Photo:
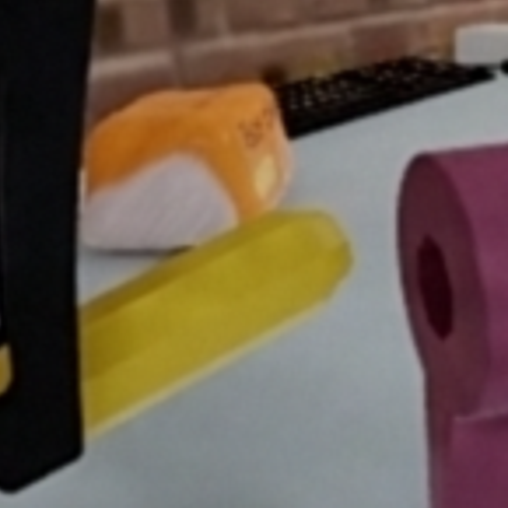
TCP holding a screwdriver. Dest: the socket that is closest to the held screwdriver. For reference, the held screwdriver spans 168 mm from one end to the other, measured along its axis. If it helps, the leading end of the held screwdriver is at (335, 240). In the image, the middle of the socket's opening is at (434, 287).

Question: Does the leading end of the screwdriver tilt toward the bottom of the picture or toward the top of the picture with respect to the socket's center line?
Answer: Up

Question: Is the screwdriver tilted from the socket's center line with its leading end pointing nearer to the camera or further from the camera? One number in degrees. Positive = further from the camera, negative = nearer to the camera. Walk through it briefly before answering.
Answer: If it were straight, the screwdriver would be seen about 79° from end-on
It's seen about 70° from end-on
Its tail end leans 79 - 70 = 9° nearer to the camera, so its leading end points further from the camera
Answer: 9
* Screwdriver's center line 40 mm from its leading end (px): (129, 348)
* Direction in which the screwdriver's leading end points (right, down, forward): [0.79, -0.43, 0.44]
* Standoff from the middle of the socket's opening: 17.7 mm
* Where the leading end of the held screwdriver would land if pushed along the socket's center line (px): (431, 226)
